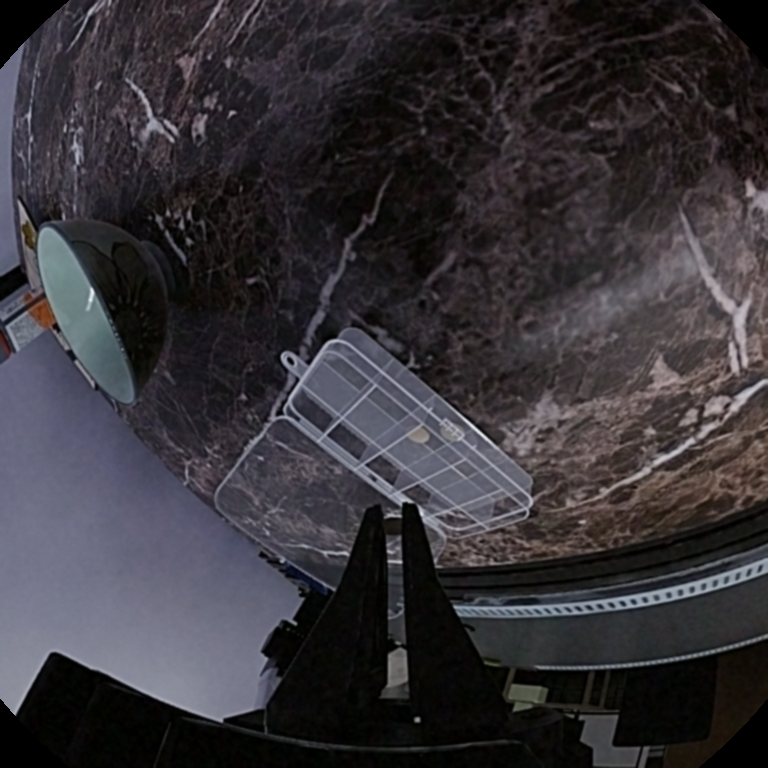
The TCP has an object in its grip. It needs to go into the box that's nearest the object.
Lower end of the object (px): (394, 519)
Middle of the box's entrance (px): (422, 454)
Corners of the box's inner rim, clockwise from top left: (384, 450), (423, 424), (464, 458), (422, 479)
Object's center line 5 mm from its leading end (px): (394, 531)
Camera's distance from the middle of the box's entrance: 15.5 cm
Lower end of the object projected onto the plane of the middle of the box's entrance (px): (422, 455)
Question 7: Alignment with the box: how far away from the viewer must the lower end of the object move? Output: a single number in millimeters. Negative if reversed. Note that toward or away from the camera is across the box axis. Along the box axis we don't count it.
-0.4
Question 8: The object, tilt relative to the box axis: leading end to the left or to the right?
Left
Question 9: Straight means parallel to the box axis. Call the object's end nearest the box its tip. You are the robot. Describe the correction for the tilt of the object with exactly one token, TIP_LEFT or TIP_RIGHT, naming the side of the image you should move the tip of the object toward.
TIP_RIGHT
